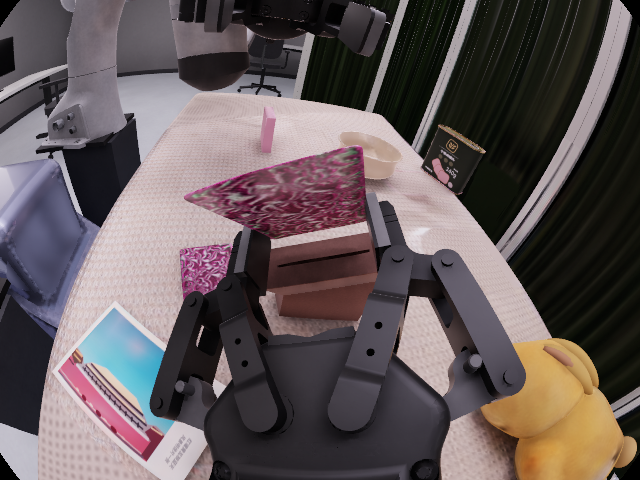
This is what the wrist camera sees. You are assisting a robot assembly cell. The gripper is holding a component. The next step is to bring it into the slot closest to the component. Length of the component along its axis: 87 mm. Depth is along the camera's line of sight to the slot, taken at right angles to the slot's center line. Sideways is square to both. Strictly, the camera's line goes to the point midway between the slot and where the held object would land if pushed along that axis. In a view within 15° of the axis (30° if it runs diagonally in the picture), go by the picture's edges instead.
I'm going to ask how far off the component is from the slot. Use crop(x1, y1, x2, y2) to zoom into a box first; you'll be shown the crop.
crop(160, 70, 430, 340)
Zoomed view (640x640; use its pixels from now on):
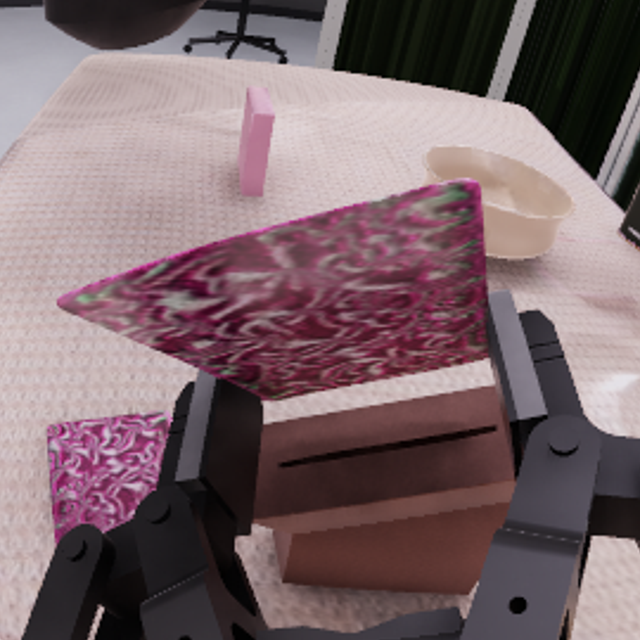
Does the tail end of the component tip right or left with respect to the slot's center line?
Left
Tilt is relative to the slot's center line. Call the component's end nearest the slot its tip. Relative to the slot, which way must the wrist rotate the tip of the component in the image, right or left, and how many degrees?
Left, 5 degrees
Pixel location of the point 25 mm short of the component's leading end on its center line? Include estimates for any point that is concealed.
(355, 357)
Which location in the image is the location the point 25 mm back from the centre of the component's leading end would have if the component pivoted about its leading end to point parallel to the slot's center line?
(361, 344)
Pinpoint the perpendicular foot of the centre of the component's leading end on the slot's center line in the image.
(379, 438)
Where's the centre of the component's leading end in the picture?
(377, 380)
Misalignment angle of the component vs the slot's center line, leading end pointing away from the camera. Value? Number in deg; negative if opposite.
4
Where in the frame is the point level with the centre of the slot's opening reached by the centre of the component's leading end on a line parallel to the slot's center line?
(382, 393)
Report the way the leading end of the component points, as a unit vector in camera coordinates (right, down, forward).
[0.18, 0.16, 0.97]
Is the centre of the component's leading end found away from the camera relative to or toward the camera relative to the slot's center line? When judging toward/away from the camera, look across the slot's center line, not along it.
Away
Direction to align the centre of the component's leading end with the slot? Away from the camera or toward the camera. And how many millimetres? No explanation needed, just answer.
13 mm toward
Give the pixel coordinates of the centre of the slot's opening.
(385, 447)
